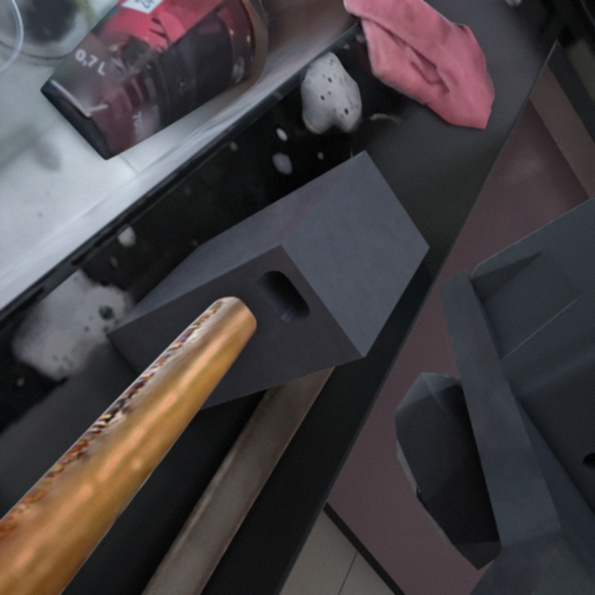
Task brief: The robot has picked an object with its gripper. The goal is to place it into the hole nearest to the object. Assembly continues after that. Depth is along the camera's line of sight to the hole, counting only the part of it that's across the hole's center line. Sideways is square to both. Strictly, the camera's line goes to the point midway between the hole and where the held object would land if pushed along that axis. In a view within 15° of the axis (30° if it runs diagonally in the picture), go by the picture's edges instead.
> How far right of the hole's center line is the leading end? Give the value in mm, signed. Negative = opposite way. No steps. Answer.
-6
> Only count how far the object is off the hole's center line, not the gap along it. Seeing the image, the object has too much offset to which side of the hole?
The left
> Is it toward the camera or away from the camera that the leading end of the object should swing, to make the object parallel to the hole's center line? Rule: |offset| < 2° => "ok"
ok
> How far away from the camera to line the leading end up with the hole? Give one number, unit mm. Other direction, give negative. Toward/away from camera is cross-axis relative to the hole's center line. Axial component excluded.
-4
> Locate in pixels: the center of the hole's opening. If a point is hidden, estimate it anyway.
x=283, y=297
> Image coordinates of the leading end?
x=238, y=312
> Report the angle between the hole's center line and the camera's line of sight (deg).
45°
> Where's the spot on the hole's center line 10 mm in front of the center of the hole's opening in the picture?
x=263, y=321
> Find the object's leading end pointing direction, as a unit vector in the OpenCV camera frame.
[0.44, -0.57, 0.70]
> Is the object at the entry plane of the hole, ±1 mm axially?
no
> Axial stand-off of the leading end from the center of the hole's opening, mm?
9 mm
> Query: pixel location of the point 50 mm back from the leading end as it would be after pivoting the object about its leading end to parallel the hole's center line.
x=101, y=470
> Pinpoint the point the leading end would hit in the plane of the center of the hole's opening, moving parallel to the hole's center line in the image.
x=257, y=290
